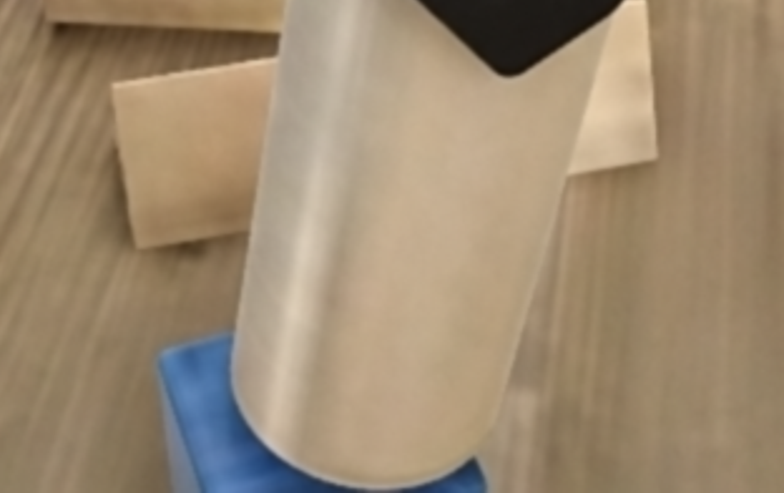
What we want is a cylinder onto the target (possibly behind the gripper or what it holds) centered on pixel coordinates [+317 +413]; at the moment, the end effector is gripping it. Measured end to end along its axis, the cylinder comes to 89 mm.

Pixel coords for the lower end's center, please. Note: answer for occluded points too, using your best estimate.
(365, 378)

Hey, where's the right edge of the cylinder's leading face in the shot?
(499, 387)

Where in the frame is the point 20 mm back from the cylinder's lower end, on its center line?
(394, 248)

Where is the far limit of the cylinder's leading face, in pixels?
(361, 277)

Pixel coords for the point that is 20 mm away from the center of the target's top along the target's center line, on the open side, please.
(312, 291)

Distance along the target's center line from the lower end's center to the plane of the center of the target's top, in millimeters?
4 mm

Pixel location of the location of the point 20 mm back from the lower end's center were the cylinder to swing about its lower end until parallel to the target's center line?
(364, 252)

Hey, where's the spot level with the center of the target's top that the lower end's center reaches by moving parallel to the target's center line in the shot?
(366, 401)

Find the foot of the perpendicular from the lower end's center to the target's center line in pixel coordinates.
(316, 389)

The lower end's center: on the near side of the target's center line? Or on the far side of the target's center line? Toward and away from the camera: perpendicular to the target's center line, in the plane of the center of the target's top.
Far side

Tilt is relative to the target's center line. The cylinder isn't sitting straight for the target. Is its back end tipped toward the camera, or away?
Away

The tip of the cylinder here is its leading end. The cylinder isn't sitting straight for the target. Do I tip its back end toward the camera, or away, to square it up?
Toward

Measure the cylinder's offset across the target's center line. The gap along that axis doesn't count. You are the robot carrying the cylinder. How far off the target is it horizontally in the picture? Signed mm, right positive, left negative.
+5 mm

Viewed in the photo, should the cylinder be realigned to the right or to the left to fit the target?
Left

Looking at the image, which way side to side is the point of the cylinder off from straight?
Left

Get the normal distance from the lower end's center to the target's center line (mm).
5 mm
